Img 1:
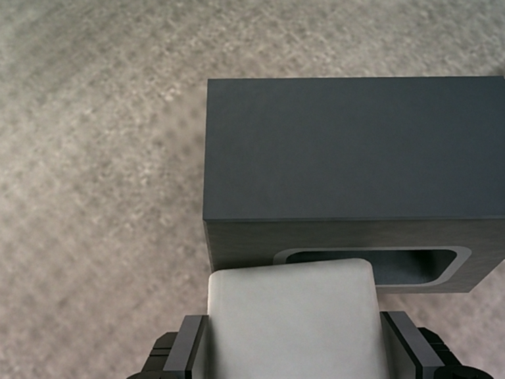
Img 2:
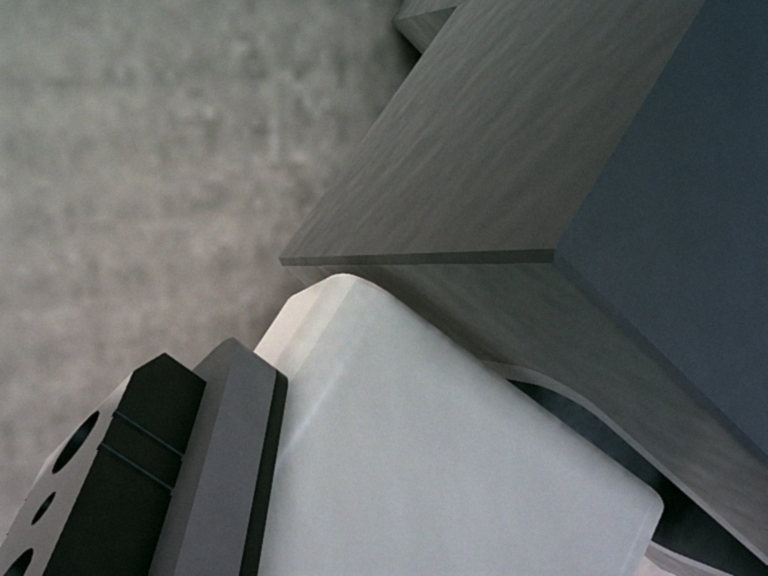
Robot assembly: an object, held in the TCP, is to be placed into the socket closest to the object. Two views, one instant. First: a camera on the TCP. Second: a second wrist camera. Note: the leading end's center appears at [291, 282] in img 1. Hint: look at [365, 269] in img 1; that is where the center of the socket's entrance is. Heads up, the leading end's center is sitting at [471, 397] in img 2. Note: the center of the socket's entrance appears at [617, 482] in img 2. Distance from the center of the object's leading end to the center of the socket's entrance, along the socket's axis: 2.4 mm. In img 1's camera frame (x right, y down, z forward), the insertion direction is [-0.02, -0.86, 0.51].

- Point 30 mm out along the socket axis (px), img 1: [379, 368]
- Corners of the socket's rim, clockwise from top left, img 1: [287, 251], [463, 249], [433, 284], [281, 286]
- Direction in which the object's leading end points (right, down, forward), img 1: [-0.01, -0.81, 0.58]
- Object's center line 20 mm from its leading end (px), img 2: [392, 541]
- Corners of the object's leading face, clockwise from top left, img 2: [281, 298], [352, 261], [686, 510], [554, 493]
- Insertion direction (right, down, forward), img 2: [0.53, -0.80, 0.26]
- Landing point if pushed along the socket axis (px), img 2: [480, 381]
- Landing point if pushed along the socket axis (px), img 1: [291, 275]

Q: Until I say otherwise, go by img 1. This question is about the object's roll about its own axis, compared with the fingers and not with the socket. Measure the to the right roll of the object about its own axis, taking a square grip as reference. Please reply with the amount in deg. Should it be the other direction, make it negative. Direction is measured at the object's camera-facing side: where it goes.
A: -8

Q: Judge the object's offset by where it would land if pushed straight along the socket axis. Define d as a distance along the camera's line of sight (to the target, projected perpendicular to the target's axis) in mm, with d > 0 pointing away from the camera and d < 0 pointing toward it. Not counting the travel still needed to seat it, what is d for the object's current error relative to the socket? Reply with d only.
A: 1.0

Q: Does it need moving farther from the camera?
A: No.

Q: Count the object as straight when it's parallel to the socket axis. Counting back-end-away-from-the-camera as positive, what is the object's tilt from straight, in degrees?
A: -5 degrees

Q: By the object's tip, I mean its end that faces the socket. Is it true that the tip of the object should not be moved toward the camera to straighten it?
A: No

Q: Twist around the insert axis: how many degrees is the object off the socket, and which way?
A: 10°, counterclockwise

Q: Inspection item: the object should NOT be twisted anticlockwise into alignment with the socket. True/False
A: True

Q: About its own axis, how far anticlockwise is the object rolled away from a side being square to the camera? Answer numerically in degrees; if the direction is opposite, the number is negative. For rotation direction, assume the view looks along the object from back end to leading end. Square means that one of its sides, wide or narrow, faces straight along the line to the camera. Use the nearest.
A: +5

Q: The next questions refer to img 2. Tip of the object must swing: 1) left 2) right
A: 2

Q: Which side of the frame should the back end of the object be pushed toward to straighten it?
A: Left
